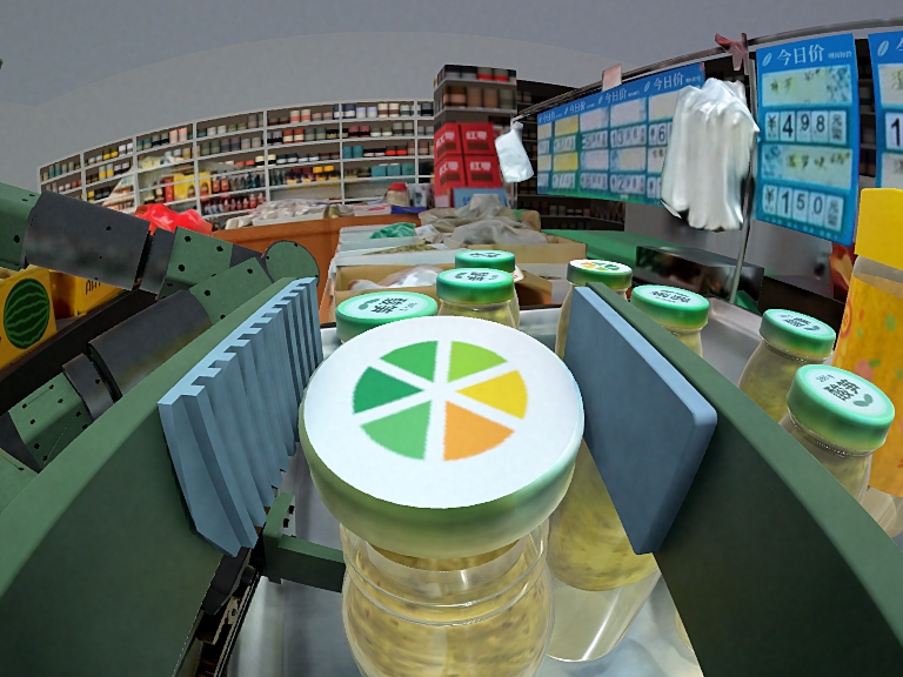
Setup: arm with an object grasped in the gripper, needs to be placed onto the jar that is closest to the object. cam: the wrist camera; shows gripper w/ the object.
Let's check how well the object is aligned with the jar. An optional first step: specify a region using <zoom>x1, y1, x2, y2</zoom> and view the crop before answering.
<zoom>250, 190, 730, 670</zoom>
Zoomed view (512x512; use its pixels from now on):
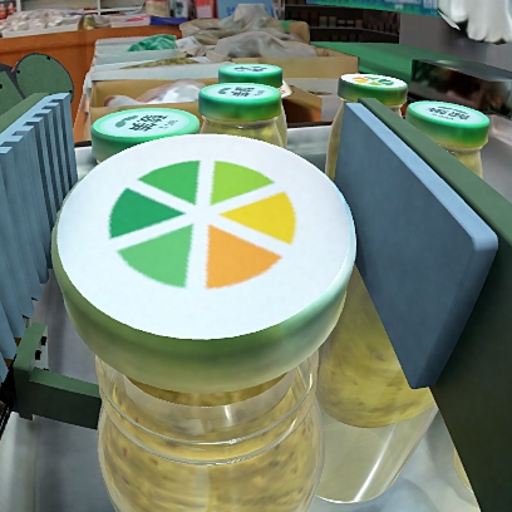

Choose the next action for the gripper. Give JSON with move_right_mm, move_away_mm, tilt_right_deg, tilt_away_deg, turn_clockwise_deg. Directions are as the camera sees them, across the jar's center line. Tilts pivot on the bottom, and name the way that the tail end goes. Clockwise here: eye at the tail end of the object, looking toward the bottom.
{"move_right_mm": 0.0, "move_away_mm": -0.9, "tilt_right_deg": 0, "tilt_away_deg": 14, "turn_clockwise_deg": 0}

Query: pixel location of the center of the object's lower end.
(204, 264)

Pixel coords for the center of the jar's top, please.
(206, 329)

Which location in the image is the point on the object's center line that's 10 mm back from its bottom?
(202, 225)

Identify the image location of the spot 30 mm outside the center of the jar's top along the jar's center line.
(201, 196)

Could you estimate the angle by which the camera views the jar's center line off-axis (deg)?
46.3 deg

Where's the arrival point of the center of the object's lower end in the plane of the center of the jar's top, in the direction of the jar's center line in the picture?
(206, 326)

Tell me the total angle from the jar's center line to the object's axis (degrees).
13.9 deg
